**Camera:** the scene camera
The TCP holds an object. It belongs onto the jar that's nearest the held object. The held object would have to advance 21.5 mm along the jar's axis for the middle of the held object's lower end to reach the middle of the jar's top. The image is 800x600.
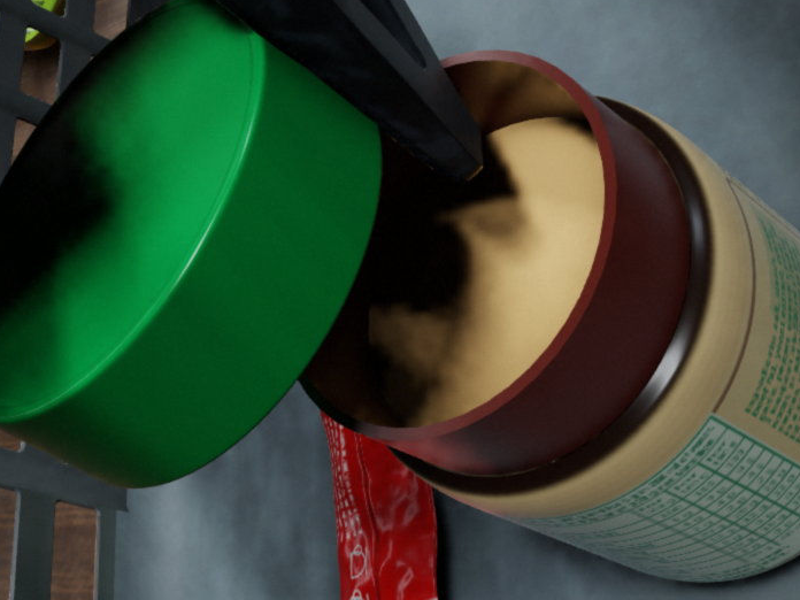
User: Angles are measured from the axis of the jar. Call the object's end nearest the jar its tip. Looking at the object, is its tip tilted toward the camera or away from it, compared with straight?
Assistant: toward

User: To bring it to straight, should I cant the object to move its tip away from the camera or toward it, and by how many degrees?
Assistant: Tip away from the camera, 6.3°

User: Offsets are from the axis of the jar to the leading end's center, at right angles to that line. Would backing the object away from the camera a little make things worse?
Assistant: Yes

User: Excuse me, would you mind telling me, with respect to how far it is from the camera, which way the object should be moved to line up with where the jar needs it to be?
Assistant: Nearer the camera

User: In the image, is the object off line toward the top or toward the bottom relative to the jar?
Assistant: Toward the bottom

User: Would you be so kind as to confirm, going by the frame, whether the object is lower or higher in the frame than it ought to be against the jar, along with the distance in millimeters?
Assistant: Lower, 18.2 mm

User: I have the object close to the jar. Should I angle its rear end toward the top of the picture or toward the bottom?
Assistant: Bottom

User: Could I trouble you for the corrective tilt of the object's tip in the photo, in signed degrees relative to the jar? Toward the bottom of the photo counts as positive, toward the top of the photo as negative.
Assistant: -4.8°

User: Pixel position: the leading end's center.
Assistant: (207, 263)

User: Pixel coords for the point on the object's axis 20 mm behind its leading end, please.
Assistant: (97, 195)

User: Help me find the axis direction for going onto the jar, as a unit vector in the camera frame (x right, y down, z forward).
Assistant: [0.71, 0.40, 0.58]

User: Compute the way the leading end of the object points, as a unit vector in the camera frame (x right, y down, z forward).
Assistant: [0.72, 0.50, 0.48]

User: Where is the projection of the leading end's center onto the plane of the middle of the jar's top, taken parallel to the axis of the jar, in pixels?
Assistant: (310, 312)
